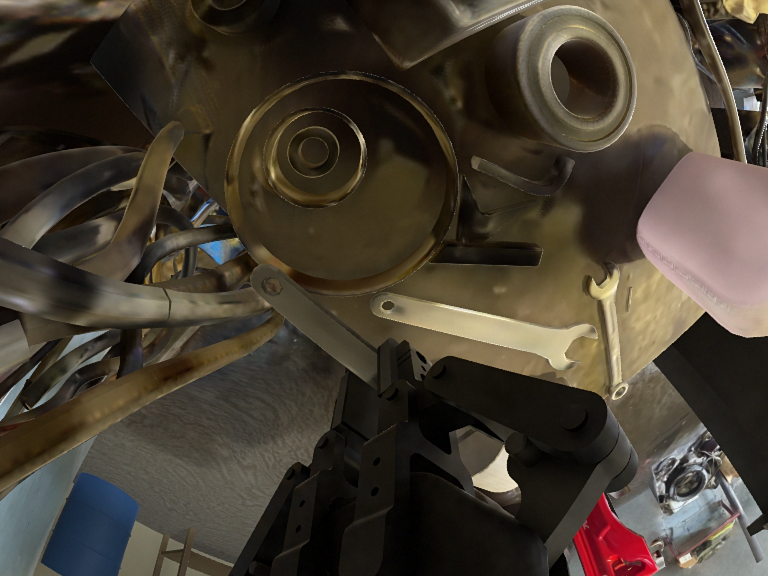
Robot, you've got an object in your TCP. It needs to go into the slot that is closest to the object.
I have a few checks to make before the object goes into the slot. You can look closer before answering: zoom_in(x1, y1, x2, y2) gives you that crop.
zoom_in(250, 306, 520, 576)
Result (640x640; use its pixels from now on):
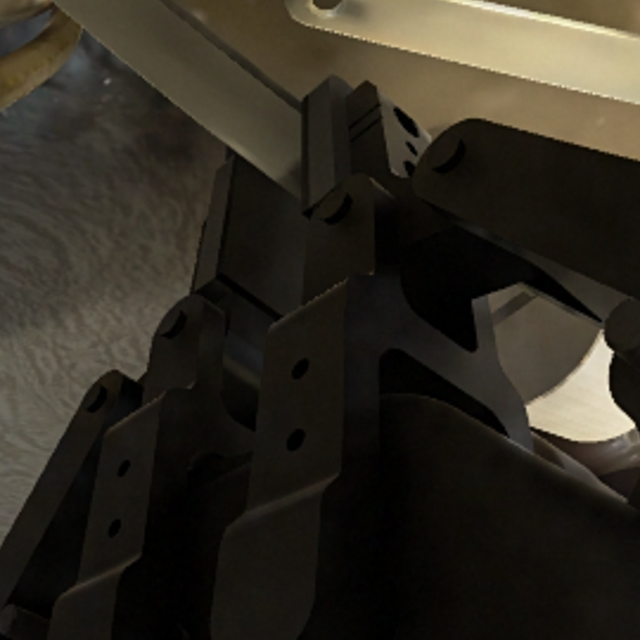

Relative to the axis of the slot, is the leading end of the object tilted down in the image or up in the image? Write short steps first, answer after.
Leading end at (507, 306)
50 mm back along its center line: (362, 200)
If it were straight, that would be at (349, 220)
The difference has a component of 23.8 px up in the image
At about 5.1 px/mm, that's 23.8 / 5.1 = 4.7 mm
Its rear end leans asin(4.7 / 50) = 5° that way, so its leading end points down in the image
Answer: Down

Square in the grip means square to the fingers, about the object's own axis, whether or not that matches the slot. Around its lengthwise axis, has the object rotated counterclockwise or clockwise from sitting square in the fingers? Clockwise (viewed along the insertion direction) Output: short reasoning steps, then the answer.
Across its leading end, its midline runs from (474, 324) to (541, 287)
Square in the fingers, that would run from (475, 327) to (540, 283)
So it's rolled about 6° clockwise
Answer: Clockwise

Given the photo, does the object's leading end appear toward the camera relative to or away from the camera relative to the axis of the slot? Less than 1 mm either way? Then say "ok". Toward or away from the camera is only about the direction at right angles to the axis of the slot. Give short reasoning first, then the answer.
Leading end at (507, 306), slot at (518, 302)
Gap along the axis ≈ 6.7 mm
Pushed straight in, it lands at (525, 315)
Its miss has a component of 12.1 px toward the camera
Scale that way ≈ 3.03 px/mm
Offset = 12.1 / 3.03 = 4.0 mm
Answer: Toward

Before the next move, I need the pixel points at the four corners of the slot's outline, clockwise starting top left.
(472, 326), (562, 262), (567, 275), (475, 339)

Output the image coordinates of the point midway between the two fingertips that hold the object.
(312, 172)

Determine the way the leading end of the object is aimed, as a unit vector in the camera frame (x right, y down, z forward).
[0.69, 0.64, 0.34]

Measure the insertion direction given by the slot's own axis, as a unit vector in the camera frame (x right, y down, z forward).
[0.74, 0.57, 0.37]

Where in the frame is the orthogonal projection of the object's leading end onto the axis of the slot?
(501, 293)
